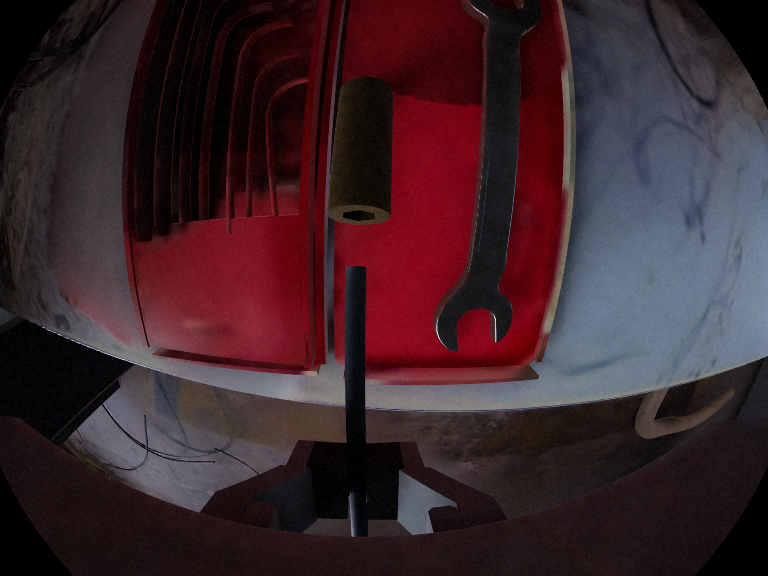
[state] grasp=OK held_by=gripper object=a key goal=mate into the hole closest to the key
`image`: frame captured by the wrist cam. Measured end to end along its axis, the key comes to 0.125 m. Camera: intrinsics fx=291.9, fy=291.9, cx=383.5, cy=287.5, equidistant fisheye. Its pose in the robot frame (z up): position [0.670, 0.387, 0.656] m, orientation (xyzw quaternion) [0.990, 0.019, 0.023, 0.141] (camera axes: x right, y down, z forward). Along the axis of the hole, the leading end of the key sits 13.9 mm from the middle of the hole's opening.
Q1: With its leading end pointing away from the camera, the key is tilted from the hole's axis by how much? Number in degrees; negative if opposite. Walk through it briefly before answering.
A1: Leading end at [356, 267]
50 mm back along its center line: [357, 443]
If it were straight, that would be at [353, 444]
The difference has a component of 0.8 px farther from the camera
At about 1.5 px/mm, that's 0.8 / 1.5 = 0.5 mm
Its rear end leans asin(0.5 / 50) = 1° that way, so its leading end points closer to the camera
Answer: -1
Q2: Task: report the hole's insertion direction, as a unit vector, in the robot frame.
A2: [0.00, 0.94, -0.35]
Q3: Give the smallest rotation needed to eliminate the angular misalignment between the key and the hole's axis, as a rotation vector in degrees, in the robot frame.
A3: [-1, 0, -1]
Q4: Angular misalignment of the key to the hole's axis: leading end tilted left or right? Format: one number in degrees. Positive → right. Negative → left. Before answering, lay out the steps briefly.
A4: Leading end at [356, 267]
50 mm back along its center line: [357, 443]
If it were straight, that would be at [353, 444]
The difference has a component of 4.4 px right
At about 3.52 px/mm, that's 4.4 / 3.52 = 1.2 mm
Its rear end leans asin(1.2 / 50) = 1° that way, so its leading end points left
Answer: -1
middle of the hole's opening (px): [359, 215]
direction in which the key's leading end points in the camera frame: [0.00, -1.00, 0.06]
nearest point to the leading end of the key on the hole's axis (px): [356, 266]
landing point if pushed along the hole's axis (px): [358, 217]
